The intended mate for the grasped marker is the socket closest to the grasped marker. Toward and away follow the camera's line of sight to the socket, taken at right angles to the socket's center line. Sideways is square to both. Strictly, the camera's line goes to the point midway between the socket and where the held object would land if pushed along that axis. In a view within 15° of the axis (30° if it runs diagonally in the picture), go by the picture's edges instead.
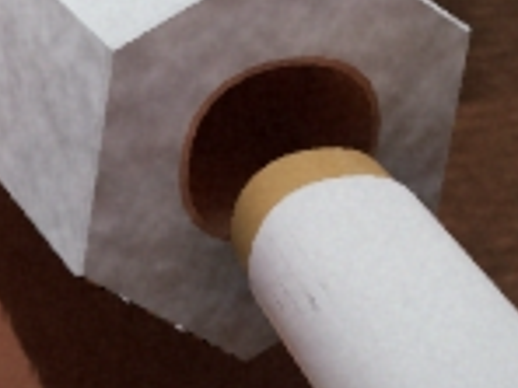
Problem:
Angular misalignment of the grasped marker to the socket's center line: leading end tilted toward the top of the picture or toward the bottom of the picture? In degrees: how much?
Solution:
Up, 7°
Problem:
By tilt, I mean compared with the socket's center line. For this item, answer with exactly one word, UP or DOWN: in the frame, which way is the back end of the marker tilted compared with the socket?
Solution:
DOWN
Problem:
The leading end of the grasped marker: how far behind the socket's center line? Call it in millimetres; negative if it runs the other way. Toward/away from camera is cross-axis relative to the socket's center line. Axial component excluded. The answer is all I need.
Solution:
4
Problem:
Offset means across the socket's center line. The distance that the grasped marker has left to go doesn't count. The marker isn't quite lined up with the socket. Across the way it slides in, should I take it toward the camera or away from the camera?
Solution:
toward
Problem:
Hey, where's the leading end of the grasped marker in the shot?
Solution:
[306, 208]
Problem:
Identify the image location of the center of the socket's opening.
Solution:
[281, 150]
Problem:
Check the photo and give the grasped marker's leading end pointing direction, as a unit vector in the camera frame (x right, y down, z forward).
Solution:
[-0.33, -0.35, 0.88]
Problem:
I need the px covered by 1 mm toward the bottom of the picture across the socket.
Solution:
12.0
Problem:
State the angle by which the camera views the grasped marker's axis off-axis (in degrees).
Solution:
43°
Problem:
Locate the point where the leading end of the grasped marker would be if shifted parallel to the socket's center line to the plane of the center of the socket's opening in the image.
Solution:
[294, 197]
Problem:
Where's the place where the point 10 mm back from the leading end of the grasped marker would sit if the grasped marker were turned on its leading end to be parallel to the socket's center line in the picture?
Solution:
[368, 267]
